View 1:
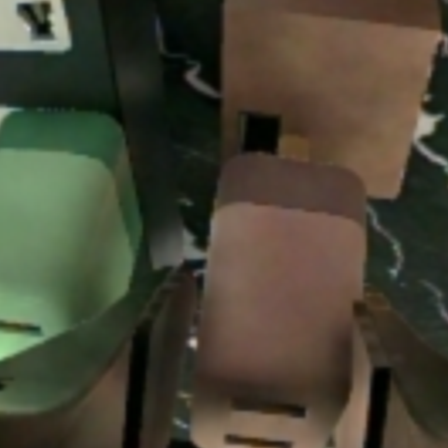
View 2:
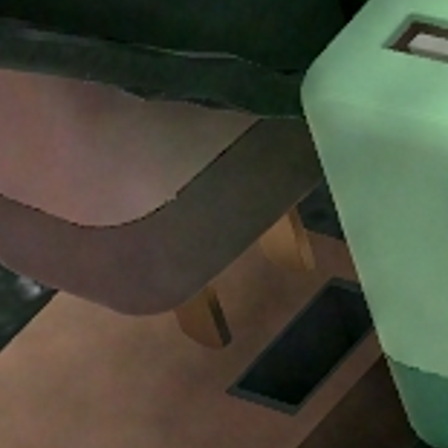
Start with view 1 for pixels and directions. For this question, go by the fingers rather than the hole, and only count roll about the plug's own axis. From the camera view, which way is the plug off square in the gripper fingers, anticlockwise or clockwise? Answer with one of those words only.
clockwise

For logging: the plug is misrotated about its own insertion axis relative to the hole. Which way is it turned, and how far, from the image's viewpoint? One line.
clockwise 4 degrees

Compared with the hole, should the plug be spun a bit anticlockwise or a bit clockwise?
anticlockwise

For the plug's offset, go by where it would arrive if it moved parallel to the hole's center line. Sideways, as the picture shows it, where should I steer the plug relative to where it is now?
Further left

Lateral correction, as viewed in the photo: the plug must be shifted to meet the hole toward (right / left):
Left

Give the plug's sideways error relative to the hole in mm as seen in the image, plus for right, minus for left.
+7.3 mm

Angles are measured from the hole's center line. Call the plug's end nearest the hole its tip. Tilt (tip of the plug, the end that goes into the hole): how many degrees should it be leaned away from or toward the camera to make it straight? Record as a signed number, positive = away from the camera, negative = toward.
2°

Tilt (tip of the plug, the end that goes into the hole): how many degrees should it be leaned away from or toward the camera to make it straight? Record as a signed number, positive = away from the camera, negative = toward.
2°

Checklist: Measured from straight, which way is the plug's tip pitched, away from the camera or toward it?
The tip is pitched 2° toward the camera.
